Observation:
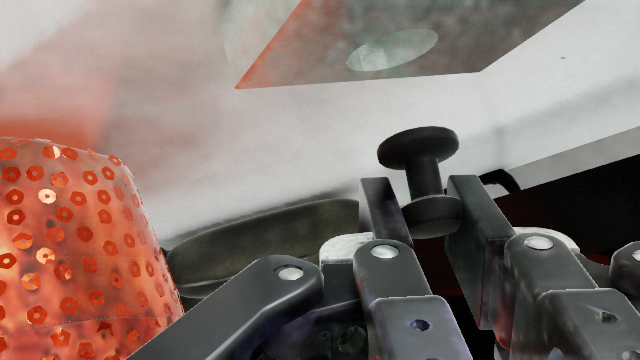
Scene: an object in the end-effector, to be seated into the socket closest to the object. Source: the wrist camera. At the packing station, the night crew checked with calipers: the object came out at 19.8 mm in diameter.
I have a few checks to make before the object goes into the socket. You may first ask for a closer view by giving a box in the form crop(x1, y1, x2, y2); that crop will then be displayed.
crop(290, 0, 620, 330)
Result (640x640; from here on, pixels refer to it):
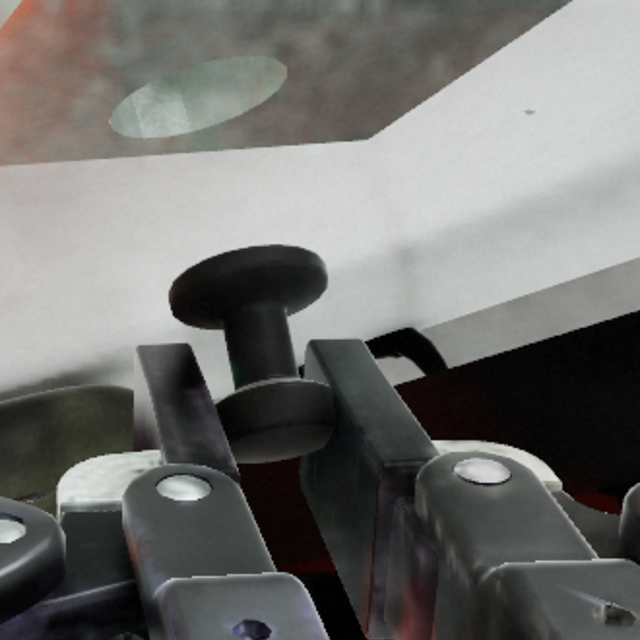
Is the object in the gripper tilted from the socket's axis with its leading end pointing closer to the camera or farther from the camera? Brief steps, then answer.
If it were straight, the object would be seen about 78° from end-on
It's seen about 67° from end-on
Its tail end leans 78 - 67 = 11° closer to the camera, so its leading end points farther from the camera
=> farther
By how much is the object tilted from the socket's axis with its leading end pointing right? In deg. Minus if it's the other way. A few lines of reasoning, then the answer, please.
Leading end at (245, 277)
20 mm back along its center line: (276, 428)
If it were straight, that would be at (289, 431)
The difference has a component of 11.8 px left
At about 8.35 px/mm, that's 11.8 / 8.35 = 1.4 mm
Its tail end leans asin(1.4 / 20) = 4° that way, so its leading end points right
=> 4
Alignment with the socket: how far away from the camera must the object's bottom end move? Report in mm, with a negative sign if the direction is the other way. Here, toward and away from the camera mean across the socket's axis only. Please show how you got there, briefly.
Leading end at (245, 277), socket at (198, 99)
Gap along the axis ≈ 24.1 mm
Pushed straight in, it lands at (195, 101)
Its miss has a component of 0.8 px farther from the camera
Scale that way ≈ 2.68 px/mm
Offset = 0.8 / 2.68 = 0.3 mm
=> -0.3
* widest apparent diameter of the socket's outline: 184 px
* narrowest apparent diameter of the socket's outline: 63 px
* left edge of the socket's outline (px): (110, 126)
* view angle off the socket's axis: 70 degrees
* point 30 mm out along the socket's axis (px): (261, 320)
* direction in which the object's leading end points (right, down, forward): [-0.13, -0.92, 0.36]
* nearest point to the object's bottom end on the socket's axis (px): (248, 275)
